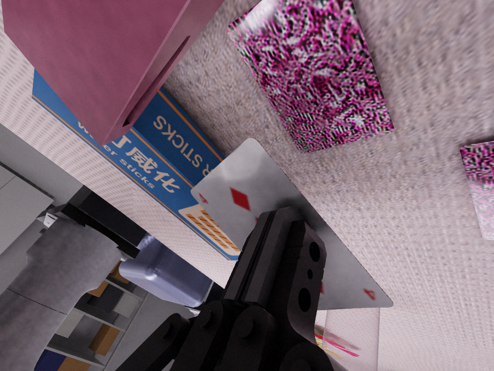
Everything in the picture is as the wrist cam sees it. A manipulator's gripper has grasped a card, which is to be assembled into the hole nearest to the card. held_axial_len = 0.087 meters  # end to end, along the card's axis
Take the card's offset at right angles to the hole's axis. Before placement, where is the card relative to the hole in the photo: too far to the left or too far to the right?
It's too far to the right.
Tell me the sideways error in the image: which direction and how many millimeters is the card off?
Right, 3.1 mm
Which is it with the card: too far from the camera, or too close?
Too far from the camera, 6.9 mm.
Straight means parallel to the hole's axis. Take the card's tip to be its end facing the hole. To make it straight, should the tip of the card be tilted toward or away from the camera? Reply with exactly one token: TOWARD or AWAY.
TOWARD
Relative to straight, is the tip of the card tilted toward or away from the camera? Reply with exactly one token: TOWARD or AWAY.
AWAY
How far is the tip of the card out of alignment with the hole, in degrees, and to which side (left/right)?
5 degrees, left
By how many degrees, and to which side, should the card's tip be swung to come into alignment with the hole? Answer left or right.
5 degrees, right
